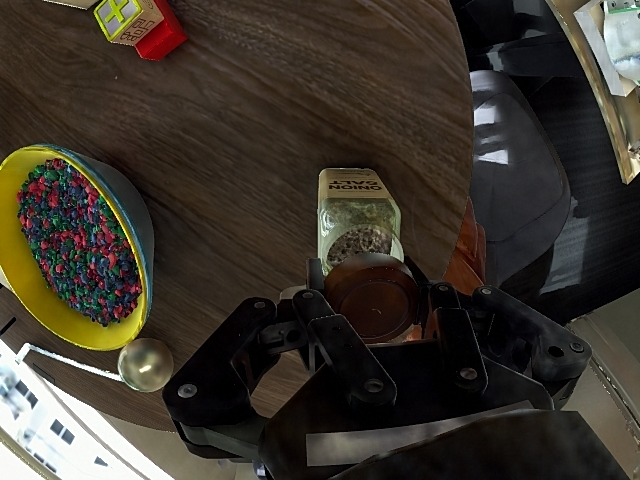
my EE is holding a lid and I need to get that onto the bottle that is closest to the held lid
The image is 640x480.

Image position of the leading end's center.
(368, 294)

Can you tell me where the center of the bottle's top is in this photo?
(363, 262)

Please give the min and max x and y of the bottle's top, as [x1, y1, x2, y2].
[322, 224, 403, 296]

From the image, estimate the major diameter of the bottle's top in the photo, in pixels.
82 px

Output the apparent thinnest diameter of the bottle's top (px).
71 px

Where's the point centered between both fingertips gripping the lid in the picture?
(358, 271)

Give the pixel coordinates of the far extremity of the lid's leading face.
(375, 328)

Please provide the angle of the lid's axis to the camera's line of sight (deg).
38 deg

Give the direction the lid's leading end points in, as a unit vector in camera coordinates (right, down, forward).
[-0.05, -0.44, 0.90]

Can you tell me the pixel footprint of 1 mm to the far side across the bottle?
1.9

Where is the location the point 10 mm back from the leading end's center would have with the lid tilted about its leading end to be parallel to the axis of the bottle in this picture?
(370, 307)

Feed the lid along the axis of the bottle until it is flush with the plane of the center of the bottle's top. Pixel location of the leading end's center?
(366, 285)

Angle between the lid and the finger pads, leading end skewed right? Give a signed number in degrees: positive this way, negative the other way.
0

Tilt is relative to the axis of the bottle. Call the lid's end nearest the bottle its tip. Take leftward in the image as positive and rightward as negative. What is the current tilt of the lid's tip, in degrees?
3°

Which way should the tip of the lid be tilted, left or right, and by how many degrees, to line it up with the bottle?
Right, 3 degrees

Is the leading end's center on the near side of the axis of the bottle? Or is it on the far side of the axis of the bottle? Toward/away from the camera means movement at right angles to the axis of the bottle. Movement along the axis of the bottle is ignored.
far side

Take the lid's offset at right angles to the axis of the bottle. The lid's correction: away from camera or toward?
Toward the camera.
